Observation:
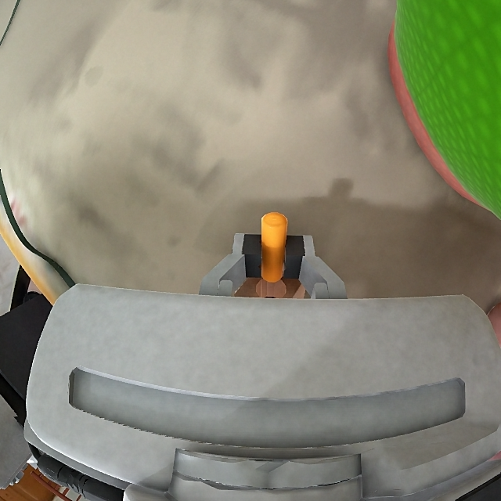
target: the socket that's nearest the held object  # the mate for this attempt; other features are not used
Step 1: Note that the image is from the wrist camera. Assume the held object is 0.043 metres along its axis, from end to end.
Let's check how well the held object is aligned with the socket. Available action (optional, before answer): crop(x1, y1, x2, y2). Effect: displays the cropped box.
crop(210, 210, 320, 320)
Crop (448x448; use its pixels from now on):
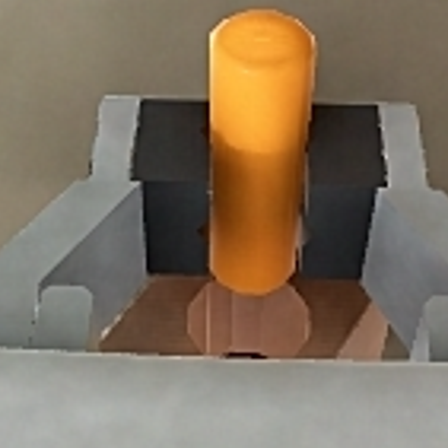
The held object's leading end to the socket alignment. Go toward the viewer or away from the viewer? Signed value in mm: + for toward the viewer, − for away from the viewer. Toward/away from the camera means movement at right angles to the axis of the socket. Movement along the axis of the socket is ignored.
9
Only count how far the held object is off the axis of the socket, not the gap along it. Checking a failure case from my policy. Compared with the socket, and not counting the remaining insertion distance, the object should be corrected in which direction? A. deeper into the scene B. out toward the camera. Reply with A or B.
B
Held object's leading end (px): (251, 265)
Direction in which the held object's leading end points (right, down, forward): [0.03, 0.69, 0.72]
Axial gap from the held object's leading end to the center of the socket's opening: 2 mm
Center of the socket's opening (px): (248, 320)
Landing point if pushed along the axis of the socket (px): (251, 274)
